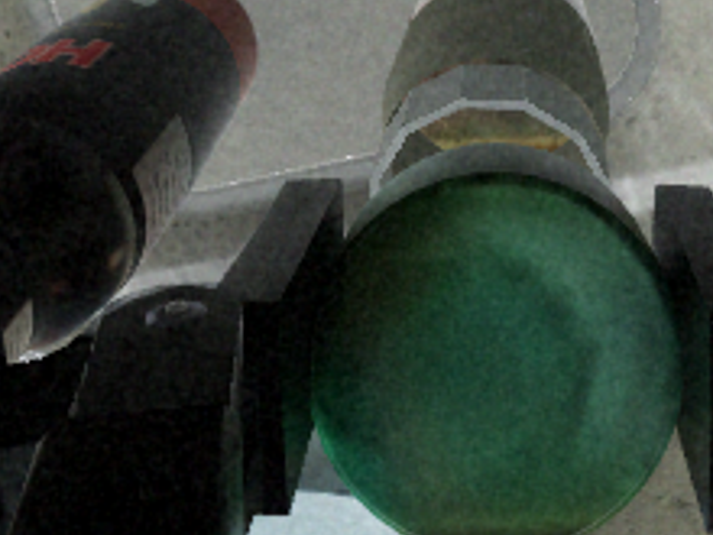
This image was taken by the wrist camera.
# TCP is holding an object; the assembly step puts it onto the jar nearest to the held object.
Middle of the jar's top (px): x=489, y=210
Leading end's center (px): x=493, y=311
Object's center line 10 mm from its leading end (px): x=492, y=344
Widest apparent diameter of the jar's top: 245 px
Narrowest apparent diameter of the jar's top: 216 px
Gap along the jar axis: 25 mm
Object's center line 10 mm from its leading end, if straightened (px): x=491, y=366
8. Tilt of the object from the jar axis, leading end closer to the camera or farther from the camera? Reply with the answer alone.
Farther
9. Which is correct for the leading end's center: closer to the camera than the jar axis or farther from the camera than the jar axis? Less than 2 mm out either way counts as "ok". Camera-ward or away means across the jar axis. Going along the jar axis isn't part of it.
ok
